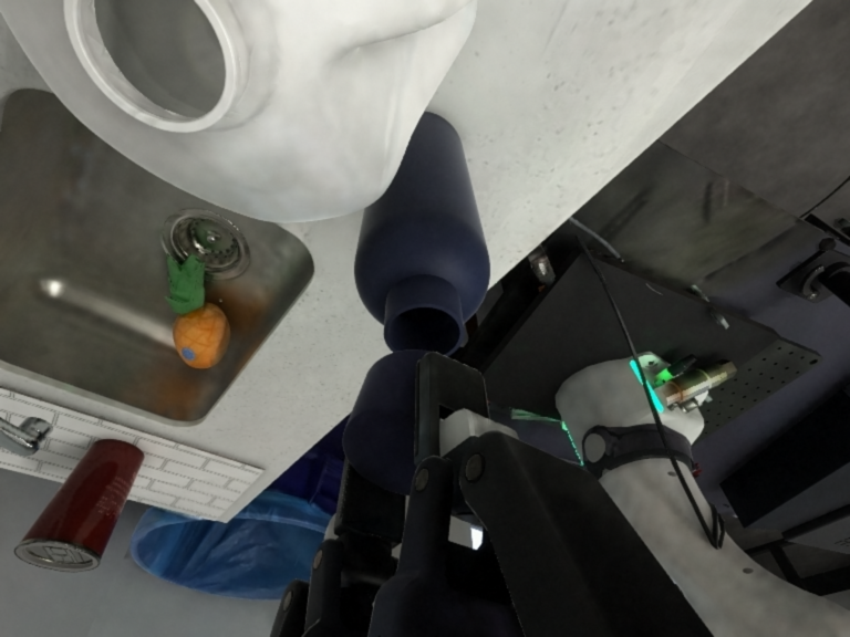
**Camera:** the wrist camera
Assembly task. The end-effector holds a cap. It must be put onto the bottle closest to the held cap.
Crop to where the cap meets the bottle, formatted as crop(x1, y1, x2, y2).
crop(300, 220, 610, 530)
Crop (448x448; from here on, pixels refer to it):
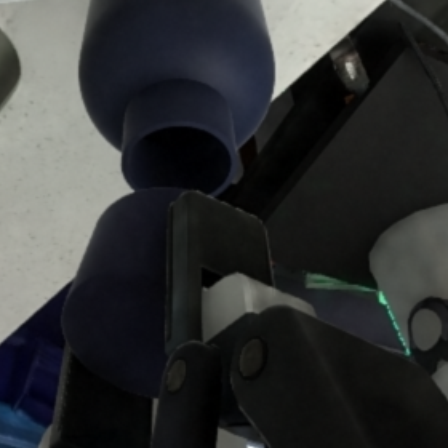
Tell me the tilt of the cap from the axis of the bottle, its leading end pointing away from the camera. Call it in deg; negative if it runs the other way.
+7
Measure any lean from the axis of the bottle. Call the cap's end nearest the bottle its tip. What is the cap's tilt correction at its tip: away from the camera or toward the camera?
The tip needs 7° toward the camera.
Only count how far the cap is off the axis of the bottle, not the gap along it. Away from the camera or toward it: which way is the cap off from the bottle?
toward
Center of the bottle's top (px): (179, 166)
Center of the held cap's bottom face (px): (176, 252)
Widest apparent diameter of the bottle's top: 116 px
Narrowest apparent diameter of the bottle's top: 84 px
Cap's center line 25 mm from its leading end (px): (158, 333)
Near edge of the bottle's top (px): (178, 120)
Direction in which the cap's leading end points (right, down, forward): [0.15, -0.56, 0.82]
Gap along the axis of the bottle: 42 mm
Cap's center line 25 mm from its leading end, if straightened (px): (178, 342)
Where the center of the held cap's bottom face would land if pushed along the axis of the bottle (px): (174, 140)
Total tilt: 12°
